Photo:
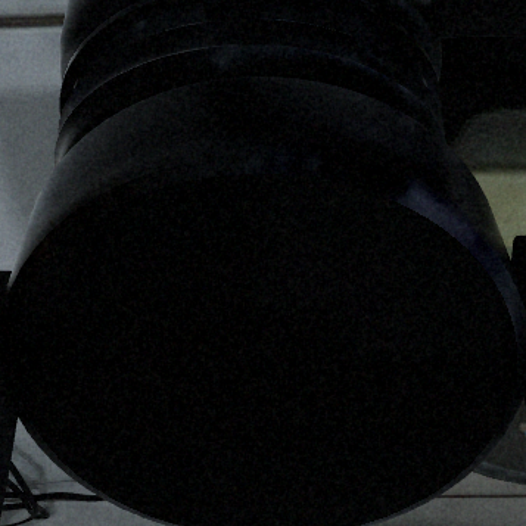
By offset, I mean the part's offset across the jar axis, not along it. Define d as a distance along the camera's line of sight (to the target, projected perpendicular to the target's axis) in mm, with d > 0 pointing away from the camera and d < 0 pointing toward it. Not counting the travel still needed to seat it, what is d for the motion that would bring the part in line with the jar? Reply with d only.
1
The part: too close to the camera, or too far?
Too close
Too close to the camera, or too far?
Too close.
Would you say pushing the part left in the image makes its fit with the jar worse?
No
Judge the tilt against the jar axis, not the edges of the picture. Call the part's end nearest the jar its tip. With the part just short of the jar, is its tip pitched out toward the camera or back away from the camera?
Back away from the camera
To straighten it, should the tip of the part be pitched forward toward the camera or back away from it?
The tip should be pitched forward toward the camera.
